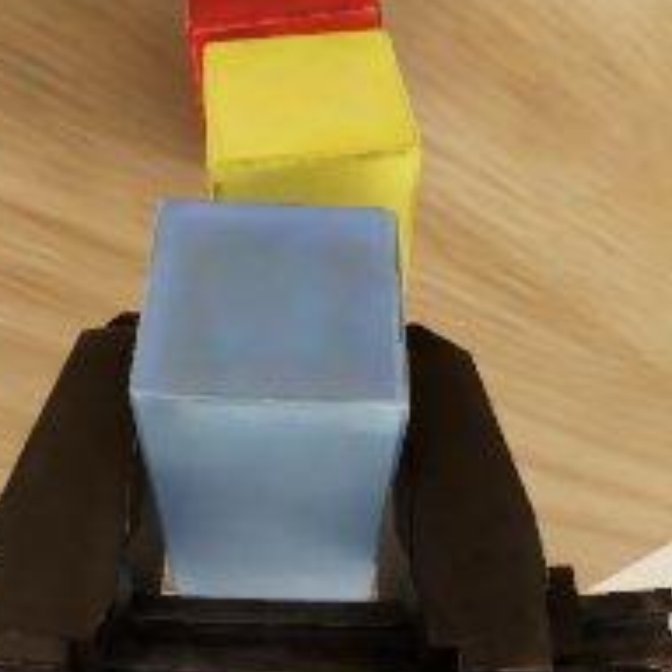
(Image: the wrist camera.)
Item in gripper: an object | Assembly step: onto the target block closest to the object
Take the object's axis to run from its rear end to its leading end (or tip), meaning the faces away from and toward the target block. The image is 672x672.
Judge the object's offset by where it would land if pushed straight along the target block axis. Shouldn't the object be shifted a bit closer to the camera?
No
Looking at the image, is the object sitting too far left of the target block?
Yes
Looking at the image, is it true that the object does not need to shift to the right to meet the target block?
No
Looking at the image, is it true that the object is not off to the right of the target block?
Yes
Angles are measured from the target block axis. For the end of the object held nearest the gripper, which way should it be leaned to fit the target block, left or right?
right
